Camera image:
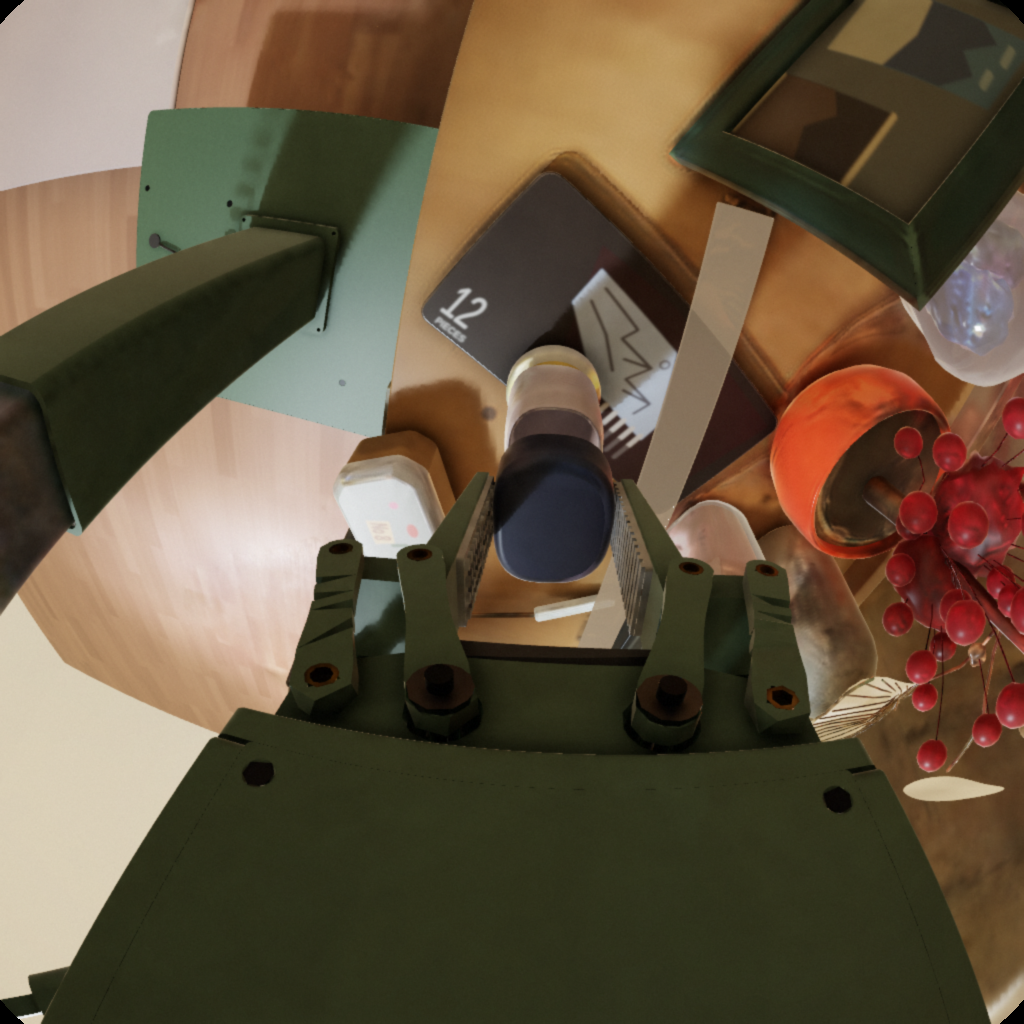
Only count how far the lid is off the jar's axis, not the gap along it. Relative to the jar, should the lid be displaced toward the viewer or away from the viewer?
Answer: Toward the viewer
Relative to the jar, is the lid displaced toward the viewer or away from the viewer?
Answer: Away from the viewer
